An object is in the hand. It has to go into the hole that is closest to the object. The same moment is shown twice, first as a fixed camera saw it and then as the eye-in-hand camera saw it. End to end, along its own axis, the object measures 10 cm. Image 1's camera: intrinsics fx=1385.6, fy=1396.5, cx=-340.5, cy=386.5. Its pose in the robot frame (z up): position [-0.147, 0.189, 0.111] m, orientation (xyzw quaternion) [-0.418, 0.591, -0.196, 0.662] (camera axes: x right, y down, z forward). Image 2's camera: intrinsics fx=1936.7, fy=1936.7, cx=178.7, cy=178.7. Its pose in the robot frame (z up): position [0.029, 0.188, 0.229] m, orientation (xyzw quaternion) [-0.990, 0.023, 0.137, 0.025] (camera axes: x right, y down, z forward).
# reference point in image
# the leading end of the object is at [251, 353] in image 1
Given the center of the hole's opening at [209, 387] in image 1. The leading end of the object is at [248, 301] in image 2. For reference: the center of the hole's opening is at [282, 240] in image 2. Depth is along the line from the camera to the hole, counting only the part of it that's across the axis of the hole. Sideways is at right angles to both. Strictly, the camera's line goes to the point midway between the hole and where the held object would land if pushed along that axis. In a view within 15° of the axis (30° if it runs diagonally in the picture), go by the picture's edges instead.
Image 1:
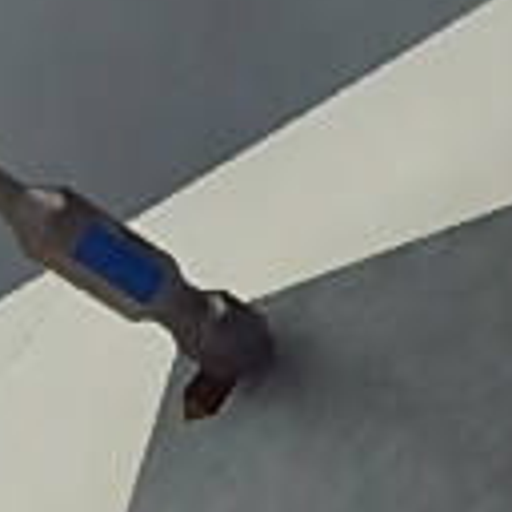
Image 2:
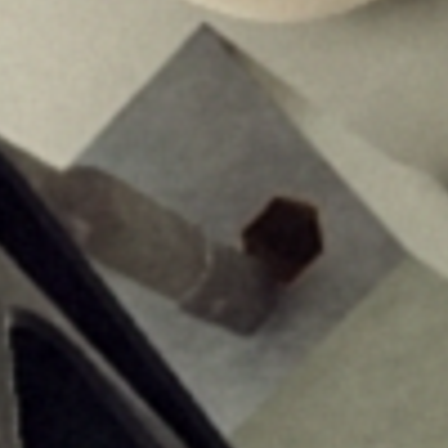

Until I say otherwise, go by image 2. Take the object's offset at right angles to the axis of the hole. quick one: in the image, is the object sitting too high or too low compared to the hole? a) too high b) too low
b

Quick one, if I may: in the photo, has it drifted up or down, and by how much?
Down, 5.8 mm

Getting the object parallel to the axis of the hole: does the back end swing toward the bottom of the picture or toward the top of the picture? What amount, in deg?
0°

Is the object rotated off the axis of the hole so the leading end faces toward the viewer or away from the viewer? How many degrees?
0°
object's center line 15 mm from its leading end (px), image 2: [151, 248]
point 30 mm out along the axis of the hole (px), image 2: [77, 115]
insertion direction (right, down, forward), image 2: [0.53, 0.32, 0.79]
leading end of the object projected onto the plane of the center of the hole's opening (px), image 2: [251, 303]
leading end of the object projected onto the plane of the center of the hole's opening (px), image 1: [255, 355]

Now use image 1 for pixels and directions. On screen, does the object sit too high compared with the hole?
Yes

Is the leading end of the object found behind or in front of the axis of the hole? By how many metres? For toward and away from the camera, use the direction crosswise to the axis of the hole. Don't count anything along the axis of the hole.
in front, 0.0033 m

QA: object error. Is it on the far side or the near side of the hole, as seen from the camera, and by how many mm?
Near side, 3.3 mm
